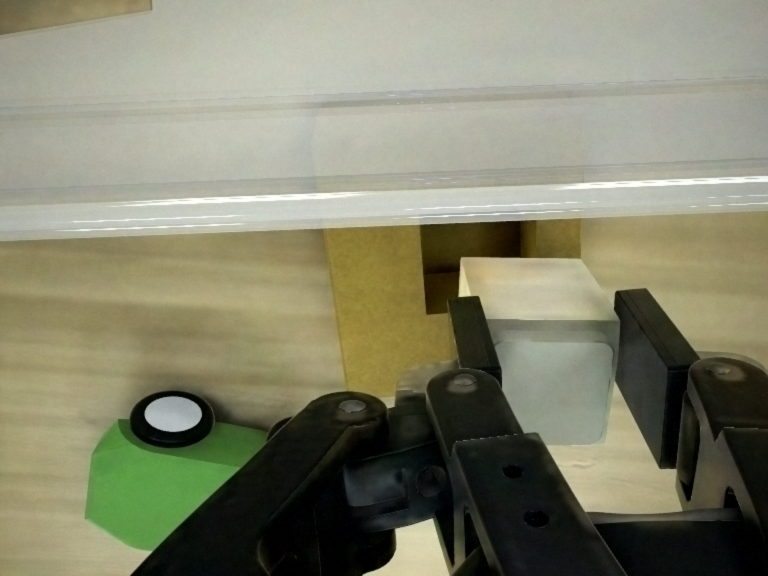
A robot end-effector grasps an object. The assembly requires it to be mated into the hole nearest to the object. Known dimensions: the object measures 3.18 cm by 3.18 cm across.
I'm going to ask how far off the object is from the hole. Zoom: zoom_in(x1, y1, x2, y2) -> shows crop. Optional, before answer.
zoom_in(290, 130, 630, 470)
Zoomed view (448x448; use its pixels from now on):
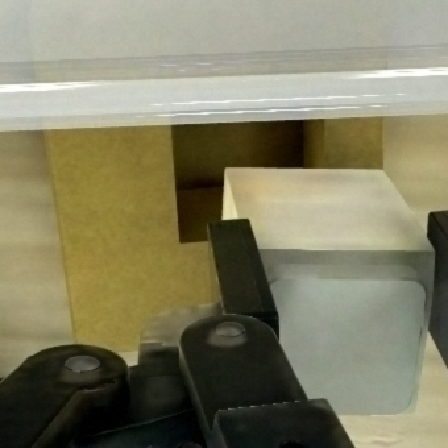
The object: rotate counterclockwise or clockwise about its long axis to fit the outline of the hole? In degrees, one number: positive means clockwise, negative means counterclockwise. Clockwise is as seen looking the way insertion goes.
-6
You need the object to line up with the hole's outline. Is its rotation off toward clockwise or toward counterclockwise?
It's off toward clockwise.
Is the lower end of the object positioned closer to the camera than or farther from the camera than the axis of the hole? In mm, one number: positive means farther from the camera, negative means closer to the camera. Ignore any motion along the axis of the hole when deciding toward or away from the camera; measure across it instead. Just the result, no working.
8.6
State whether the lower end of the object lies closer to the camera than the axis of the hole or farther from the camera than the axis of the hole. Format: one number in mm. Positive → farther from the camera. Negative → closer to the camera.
8.6
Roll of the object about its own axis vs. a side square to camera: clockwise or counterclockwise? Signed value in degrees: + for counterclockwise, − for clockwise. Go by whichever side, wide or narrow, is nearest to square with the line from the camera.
-23
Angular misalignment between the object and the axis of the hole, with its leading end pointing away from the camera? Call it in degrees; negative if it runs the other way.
6
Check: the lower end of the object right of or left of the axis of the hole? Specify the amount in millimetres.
5.6 mm right
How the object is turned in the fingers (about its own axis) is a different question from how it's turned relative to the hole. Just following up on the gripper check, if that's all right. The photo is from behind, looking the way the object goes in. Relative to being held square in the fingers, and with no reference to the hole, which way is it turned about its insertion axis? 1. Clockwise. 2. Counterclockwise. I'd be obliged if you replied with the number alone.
1
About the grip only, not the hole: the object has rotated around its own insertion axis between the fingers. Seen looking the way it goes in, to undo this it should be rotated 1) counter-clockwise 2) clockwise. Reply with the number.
1
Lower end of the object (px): (297, 240)
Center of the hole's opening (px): (249, 173)
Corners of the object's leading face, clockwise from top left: (224, 166), (383, 168), (366, 308), (216, 306)
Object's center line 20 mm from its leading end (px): (314, 284)
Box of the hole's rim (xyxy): [169, 97, 325, 243]
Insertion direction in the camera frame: [-0.01, -0.48, 0.88]
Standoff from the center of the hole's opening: 18.1 mm
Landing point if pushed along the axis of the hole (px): (283, 198)
